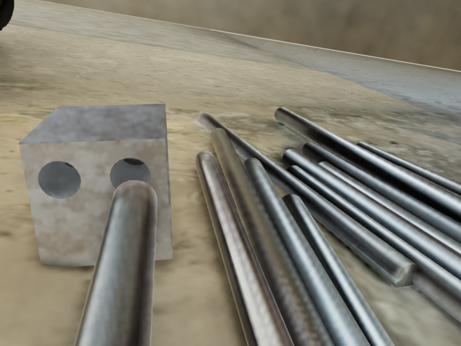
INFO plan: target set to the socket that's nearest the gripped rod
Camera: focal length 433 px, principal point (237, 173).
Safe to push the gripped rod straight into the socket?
Not yet. Tilt the gripped rod's back end 2° to the near side, pivoting on its leading end. Move the gripped rod 2.6 mm left and 2.7 mm to the far side. Then slide it straight in.
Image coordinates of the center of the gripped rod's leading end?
(135, 198)
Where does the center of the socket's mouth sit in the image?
(130, 176)
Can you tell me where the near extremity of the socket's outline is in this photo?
(133, 158)
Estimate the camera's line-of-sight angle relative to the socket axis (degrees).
22°
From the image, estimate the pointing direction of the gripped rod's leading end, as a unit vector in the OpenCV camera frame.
[-0.15, -0.39, 0.91]
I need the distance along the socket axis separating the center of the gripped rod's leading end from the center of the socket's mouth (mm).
23.1 mm
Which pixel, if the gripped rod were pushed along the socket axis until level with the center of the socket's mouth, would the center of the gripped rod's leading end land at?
(139, 170)
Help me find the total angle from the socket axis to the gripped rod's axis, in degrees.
2°
